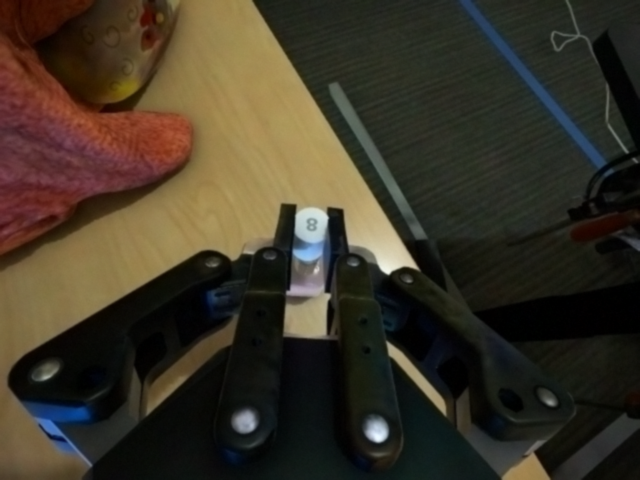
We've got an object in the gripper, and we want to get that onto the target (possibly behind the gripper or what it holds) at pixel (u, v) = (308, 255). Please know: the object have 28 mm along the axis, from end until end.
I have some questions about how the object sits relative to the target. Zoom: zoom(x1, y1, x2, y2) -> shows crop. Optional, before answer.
zoom(270, 200, 370, 300)
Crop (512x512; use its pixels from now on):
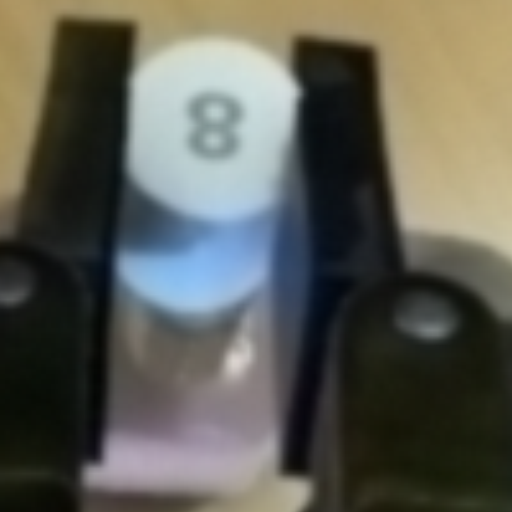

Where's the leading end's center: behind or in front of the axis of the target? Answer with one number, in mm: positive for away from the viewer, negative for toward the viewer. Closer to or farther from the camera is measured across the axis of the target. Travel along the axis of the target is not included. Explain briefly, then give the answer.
Leading end at [192, 228], target at [196, 282]
Gap along the axis ≈ 12.6 mm
Pushed straight on, it lands at [184, 262]
Its miss has a component of 16.9 px away from the viewer
Scale that way ≈ 8.88 px/mm
Offset = 16.9 / 8.88 = 1.9 mm
So: 1.9

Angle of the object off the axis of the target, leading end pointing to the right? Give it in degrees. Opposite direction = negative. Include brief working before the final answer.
Leading end at [192, 228]
20 mm back along its center line: [207, 157]
If it were straight, that would be at [208, 162]
The difference has a component of 2.0 px to the left
At about 11.18 px/mm, that's 2.0 / 11.18 = 0.2 mm
Its back end leans asin(0.2 / 20) = 1° that way, so its leading end points to the right
So: 1

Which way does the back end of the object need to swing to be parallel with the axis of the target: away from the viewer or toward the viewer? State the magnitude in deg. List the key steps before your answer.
Leading end at [192, 228]
20 mm back along its center line: [207, 157]
If it were straight, that would be at [208, 162]
The difference has a component of 4.4 px away from the viewer
At about 10.5 px/mm, that's 4.4 / 10.5 = 0.4 mm
Its back end leans asin(0.4 / 20) = 1° that way, so its leading end points toward the viewer
So: 1 degree toward

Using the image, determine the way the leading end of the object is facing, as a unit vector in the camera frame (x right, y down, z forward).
[-0.10, 0.33, 0.94]

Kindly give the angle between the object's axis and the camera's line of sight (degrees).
19
